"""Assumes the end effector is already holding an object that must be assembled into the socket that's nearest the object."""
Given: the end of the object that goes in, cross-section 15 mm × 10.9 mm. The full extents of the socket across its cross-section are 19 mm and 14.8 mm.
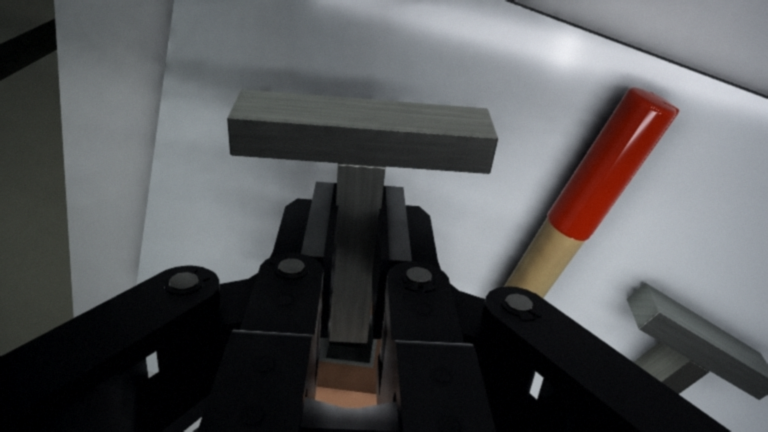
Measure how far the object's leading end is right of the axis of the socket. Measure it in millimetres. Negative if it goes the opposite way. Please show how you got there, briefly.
Leading end at [349, 323], socket at [348, 337]
Gap along the axis ≈ 5.6 mm
Pushed straight in, it lands at [348, 337]
Its miss has a component of 0.4 px left
Scale that way ≈ 3.32 px/mm
Offset = 0.4 / 3.32 = 0.1 mm
=> -0.1
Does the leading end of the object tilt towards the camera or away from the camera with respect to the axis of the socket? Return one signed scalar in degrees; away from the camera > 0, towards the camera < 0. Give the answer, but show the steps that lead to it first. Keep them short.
If it were straight, the object would be seen about 47° from end-on
It's seen about 43° from end-on
Its tail end leans 47 - 43 = 4° towards the camera, so its leading end points away from the camera
=> 4
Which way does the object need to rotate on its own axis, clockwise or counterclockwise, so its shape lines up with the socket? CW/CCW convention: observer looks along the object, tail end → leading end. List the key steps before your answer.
Across its leading end, its midline runs from [331, 322] to [367, 324]
Matched to the socket, that would run from [331, 321] to [367, 326]
So it's rolled about 6° counterclockwise
=> Clockwise
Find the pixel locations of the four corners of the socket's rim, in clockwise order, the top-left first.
[330, 313], [376, 319], [369, 363], [318, 356]
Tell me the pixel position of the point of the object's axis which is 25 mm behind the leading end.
[354, 259]
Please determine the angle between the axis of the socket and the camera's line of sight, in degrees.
46°
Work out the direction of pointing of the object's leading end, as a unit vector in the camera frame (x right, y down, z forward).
[-0.09, 0.80, 0.59]
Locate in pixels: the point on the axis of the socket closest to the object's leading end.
[349, 323]
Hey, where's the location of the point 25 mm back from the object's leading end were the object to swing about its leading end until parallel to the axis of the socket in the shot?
[353, 255]
